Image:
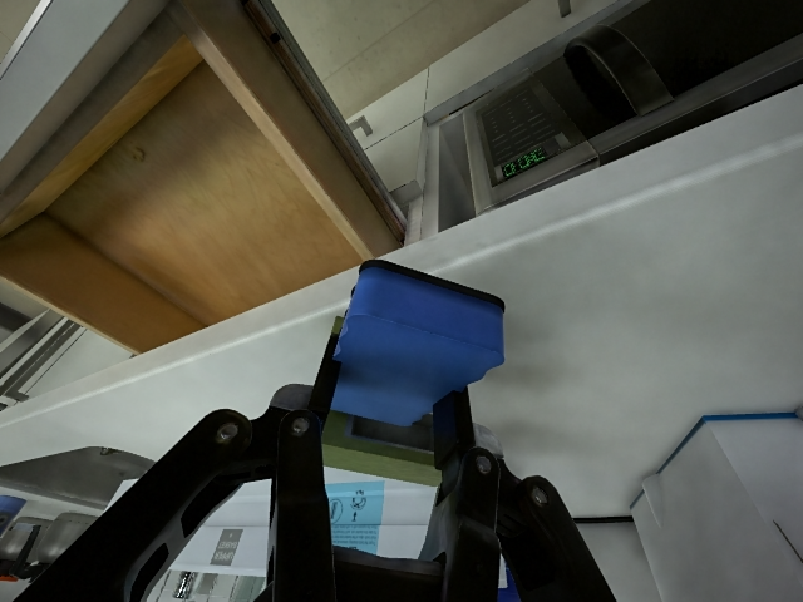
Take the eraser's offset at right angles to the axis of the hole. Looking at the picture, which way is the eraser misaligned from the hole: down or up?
Up
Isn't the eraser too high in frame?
Yes
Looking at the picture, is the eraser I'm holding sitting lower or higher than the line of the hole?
higher
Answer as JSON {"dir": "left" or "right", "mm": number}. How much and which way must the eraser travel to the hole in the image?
{"dir": "right", "mm": 20.3}
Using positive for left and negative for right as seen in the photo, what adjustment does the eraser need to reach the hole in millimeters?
-20.3 mm
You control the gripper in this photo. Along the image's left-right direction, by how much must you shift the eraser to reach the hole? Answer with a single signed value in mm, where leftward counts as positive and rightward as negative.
-20.3 mm
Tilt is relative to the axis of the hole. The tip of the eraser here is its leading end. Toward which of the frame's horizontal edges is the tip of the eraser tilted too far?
Toward the top edge
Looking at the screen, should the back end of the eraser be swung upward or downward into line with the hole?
upward
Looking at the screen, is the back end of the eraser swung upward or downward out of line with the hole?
downward
